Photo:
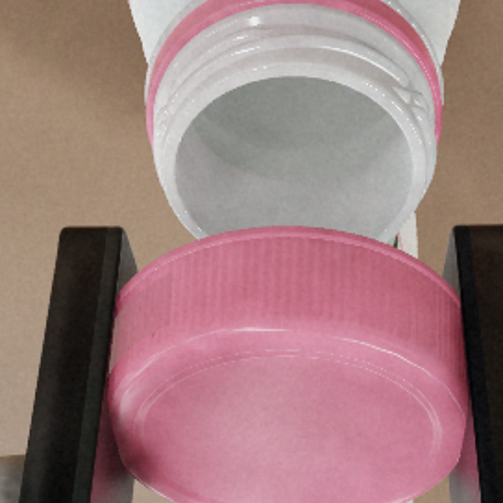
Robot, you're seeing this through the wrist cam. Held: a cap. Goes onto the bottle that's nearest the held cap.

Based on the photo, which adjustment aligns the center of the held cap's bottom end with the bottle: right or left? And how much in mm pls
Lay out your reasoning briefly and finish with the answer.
Leading end at (289, 351), bottle at (294, 177)
Gap along the axis ≈ 26.7 mm
Pushed straight on, it lands at (290, 198)
Its miss has a component of 3.9 px left
Scale that way ≈ 7.69 px/mm
Offset = 3.9 / 7.69 = 0.5 mm
Answer: 0.5 mm right

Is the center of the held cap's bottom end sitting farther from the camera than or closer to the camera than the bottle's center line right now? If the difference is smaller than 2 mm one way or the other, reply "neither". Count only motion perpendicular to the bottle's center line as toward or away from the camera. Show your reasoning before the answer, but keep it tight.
Leading end at (289, 351), bottle at (294, 177)
Gap along the axis ≈ 26.7 mm
Pushed straight on, it lands at (290, 198)
Its miss has a component of 21.1 px farther from the camera
Scale that way ≈ 5.97 px/mm
Offset = 21.1 / 5.97 = 3.5 mm
Answer: Farther

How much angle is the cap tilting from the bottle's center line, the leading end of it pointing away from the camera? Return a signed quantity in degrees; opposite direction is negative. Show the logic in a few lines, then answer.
Leading end at (289, 351)
10 mm back along its center line: (287, 426)
If it were straight, that would be at (288, 422)
The difference has a component of 5.2 px farther from the camera
At about 5.9 px/mm, that's 5.2 / 5.9 = 0.9 mm
Its back end leans asin(0.9 / 10) = 5° that way, so its leading end points closer to the camera
Answer: -5

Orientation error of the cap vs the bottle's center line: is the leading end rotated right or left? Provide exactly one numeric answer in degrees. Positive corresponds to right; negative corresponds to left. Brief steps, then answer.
Leading end at (289, 351)
10 mm back along its center line: (287, 426)
If it were straight, that would be at (288, 422)
The difference has a component of 0.6 px left
At about 9.47 px/mm, that's 0.6 / 9.47 = 0.1 mm
Its back end leans asin(0.1 / 10) = 1° that way, so its leading end points right
Answer: 1
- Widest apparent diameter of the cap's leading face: 368 px
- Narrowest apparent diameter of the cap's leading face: 222 px
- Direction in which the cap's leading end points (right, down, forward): [0.01, -0.74, 0.67]
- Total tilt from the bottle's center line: 5°
